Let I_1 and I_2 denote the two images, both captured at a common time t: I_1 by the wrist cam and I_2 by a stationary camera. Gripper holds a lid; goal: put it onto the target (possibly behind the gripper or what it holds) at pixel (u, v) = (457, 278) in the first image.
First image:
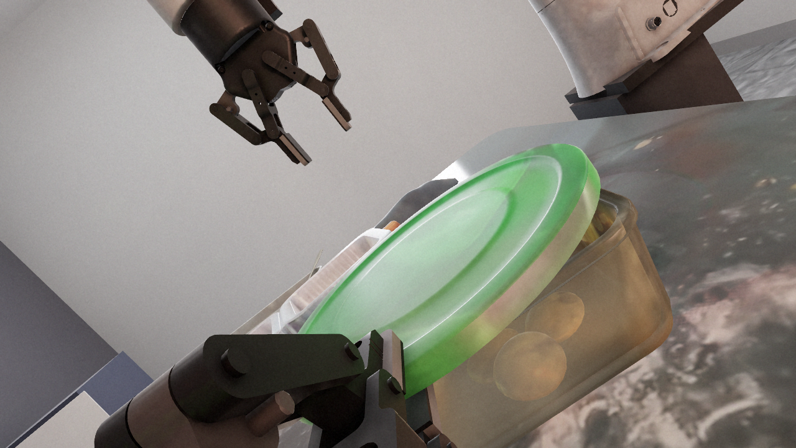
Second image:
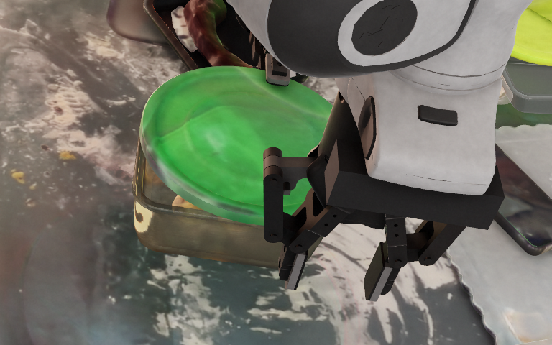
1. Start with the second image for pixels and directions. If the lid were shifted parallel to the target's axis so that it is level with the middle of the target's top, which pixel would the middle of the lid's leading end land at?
(246, 158)
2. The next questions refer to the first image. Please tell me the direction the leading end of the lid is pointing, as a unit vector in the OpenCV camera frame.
[0.62, 0.76, 0.19]
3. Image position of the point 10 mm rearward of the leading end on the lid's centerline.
(418, 257)
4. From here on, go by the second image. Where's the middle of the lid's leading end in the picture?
(250, 144)
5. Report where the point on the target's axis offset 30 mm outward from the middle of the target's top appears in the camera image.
(244, 141)
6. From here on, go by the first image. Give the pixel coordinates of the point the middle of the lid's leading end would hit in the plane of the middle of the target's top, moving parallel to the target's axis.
(448, 294)
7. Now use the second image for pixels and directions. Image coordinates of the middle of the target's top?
(237, 166)
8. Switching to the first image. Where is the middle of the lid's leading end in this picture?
(429, 271)
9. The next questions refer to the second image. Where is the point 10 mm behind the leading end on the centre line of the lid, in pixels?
(252, 136)
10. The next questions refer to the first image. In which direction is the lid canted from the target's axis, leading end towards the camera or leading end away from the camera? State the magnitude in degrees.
0°
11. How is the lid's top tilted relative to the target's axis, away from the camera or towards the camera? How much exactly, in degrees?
0°
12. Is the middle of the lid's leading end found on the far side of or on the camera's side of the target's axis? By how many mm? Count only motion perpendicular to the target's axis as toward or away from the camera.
camera's side, 11 mm
